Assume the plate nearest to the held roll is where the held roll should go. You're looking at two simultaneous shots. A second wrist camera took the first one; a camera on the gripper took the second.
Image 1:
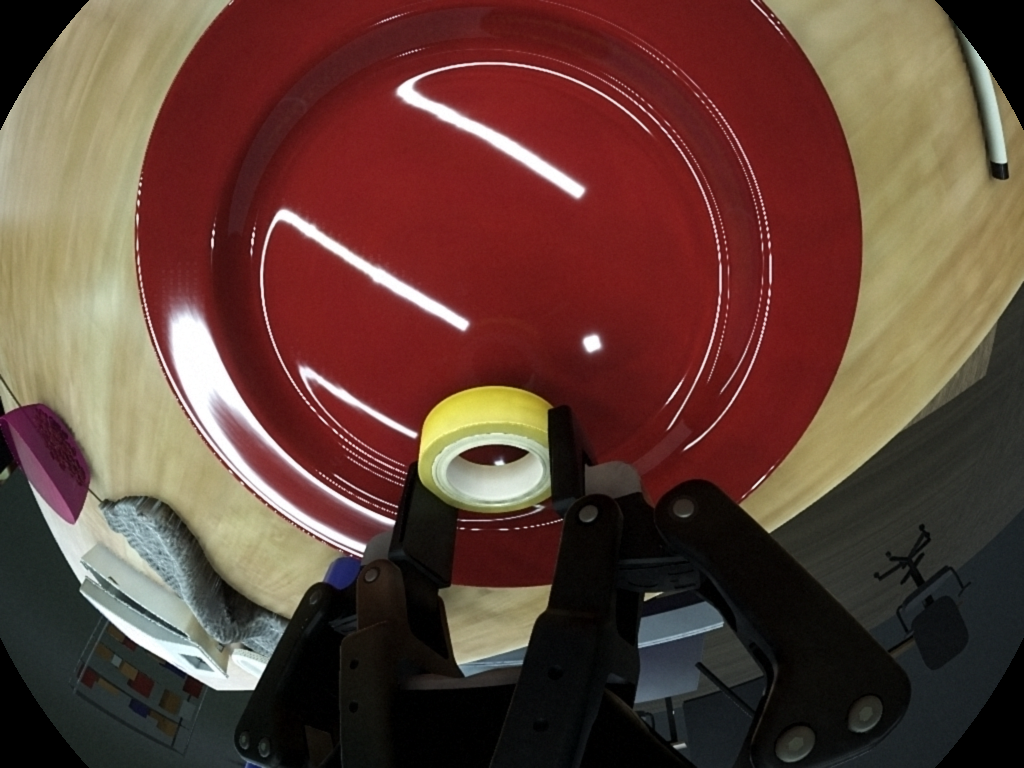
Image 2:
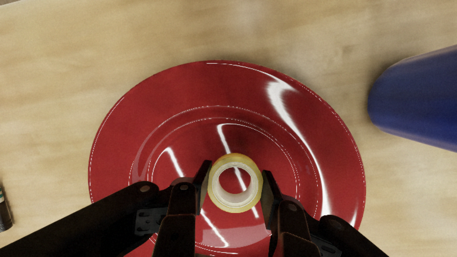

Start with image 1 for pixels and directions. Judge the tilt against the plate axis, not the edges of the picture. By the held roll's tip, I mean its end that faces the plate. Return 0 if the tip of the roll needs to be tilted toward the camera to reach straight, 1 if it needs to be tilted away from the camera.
1

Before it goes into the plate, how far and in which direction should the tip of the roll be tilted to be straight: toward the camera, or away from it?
9° away from the camera

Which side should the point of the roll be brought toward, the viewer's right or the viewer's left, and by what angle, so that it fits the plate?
The viewer's right, 7°

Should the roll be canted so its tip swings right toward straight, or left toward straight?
Right

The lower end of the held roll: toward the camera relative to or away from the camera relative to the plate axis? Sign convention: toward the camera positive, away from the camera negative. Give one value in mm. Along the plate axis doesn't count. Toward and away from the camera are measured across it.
-32.8

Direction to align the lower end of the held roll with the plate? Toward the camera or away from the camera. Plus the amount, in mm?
32.8 mm toward
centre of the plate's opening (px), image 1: (468, 328)
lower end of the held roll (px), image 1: (493, 438)
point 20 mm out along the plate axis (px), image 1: (457, 360)
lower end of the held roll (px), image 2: (234, 178)
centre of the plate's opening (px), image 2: (219, 202)
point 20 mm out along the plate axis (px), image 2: (216, 220)
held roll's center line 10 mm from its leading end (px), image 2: (234, 182)
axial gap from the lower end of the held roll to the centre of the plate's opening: 6.3 mm
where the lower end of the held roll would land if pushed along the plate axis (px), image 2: (234, 174)
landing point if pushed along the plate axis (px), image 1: (494, 426)
